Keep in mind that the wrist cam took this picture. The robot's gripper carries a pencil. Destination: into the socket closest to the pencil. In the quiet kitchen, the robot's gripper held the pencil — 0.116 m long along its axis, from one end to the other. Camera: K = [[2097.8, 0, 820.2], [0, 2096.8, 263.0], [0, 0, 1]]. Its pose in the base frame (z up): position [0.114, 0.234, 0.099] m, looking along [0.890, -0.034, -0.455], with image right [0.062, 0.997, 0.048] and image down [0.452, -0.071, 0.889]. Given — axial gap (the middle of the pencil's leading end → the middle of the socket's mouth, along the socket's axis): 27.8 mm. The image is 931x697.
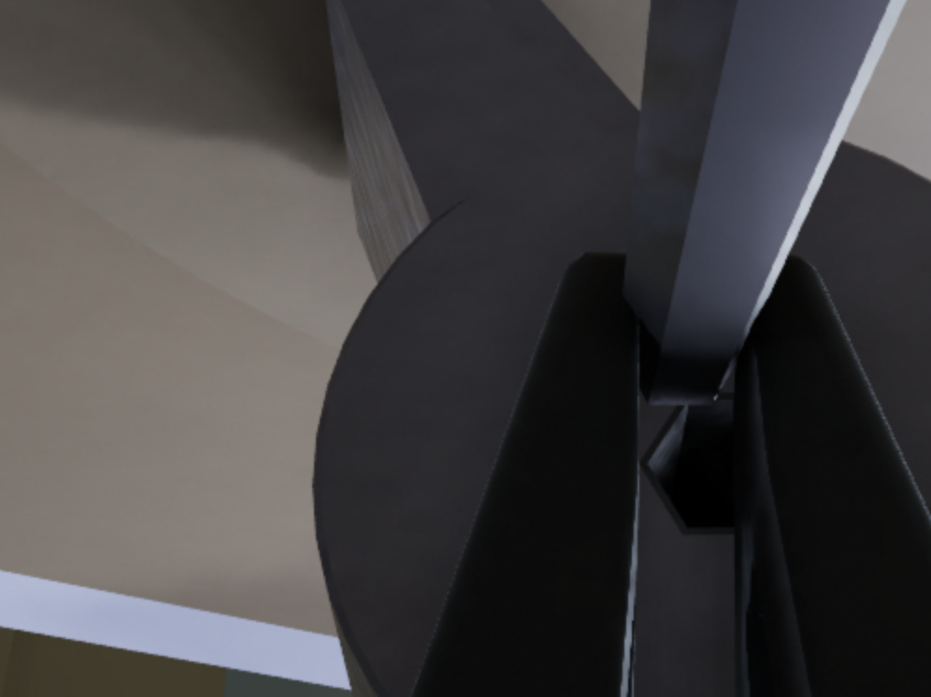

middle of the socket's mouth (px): (729, 462)
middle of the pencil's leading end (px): (679, 352)
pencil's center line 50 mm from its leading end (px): (747, 111)
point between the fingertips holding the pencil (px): (687, 318)
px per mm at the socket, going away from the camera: 13.5
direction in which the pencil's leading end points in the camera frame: [-0.11, 0.20, 0.97]
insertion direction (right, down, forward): [-0.13, 0.46, 0.88]
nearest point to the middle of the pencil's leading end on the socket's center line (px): (773, 281)
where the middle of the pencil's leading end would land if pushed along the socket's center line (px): (650, 524)

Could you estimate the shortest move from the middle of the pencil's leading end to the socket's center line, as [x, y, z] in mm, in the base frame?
[1.0, 5.3, -4.5]

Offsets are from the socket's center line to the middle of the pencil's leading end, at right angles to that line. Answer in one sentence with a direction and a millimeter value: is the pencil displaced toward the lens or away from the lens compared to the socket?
It is displaced 5.6 mm toward the lens.

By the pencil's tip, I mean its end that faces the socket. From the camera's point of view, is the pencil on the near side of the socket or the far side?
The near side.

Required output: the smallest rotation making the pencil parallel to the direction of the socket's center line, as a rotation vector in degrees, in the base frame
[-3, -15, -2]

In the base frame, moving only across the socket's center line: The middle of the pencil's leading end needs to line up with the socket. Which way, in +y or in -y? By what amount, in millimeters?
+y, 5.3 mm

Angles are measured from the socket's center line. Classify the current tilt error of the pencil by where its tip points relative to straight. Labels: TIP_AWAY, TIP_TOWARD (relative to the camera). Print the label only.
TIP_AWAY

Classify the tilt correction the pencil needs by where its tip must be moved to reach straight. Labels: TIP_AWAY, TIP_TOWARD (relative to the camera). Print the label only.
TIP_TOWARD
